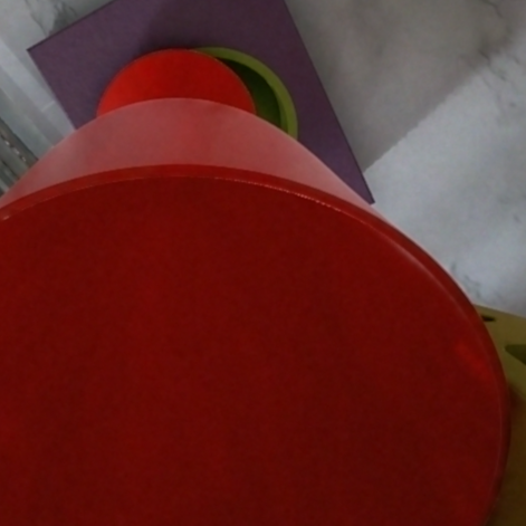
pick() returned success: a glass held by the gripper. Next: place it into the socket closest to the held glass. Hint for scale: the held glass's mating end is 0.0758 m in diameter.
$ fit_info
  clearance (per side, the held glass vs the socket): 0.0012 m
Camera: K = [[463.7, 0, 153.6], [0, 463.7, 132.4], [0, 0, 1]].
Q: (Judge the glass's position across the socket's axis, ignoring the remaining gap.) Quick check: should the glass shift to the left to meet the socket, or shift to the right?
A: It should shift to the right.
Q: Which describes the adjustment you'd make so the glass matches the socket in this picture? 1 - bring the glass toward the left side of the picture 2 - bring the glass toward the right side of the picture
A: 2
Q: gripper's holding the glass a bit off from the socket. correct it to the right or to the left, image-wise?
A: to the right
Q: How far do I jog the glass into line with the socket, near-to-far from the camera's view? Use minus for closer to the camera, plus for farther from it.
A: +7.1 mm
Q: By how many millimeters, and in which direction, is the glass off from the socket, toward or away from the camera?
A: 7.1 mm toward the camera
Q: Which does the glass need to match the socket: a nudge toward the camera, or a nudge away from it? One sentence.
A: It needs a nudge away from the camera.
